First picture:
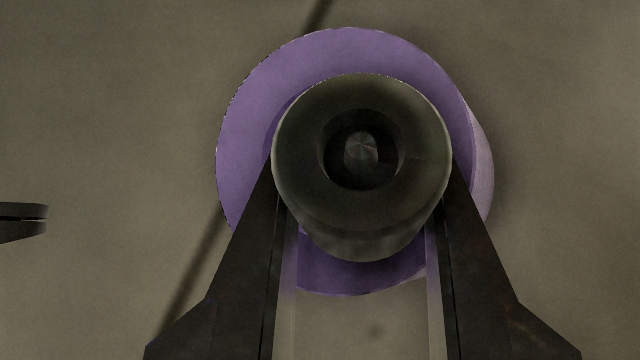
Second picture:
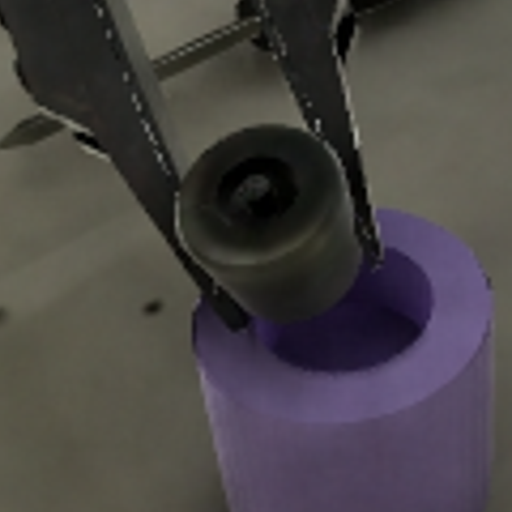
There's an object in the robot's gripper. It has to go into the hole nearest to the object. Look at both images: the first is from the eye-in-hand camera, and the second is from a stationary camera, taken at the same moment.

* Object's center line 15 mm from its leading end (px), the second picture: (265, 207)
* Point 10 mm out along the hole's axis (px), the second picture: (338, 246)
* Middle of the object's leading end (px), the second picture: (298, 264)
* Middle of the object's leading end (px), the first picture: (361, 200)
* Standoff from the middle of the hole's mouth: 3.1 mm
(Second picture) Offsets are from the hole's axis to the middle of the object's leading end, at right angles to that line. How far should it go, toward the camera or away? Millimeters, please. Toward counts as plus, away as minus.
+5.2 mm
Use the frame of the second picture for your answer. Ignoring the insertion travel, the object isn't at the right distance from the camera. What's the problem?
It's too far from the camera.
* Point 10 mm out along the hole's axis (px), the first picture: (315, 151)
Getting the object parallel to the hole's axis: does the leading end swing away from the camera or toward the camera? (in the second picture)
Toward
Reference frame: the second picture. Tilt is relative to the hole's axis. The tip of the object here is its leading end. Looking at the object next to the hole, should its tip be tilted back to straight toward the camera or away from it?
Its tip should be tilted back toward the camera.
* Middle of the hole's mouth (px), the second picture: (344, 303)
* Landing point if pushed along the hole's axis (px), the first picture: (366, 201)
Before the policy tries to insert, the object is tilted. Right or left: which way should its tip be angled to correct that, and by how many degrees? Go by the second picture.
Left, 11 degrees
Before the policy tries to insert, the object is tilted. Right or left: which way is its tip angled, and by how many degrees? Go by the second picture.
Right, 11 degrees
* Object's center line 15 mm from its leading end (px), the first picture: (360, 161)
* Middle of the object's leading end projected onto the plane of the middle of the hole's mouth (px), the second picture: (300, 281)
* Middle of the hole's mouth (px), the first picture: (337, 159)
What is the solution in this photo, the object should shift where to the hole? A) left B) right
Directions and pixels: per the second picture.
B
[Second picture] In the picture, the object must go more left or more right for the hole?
More right
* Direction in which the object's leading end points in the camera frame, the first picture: [0.06, 0.33, 0.94]
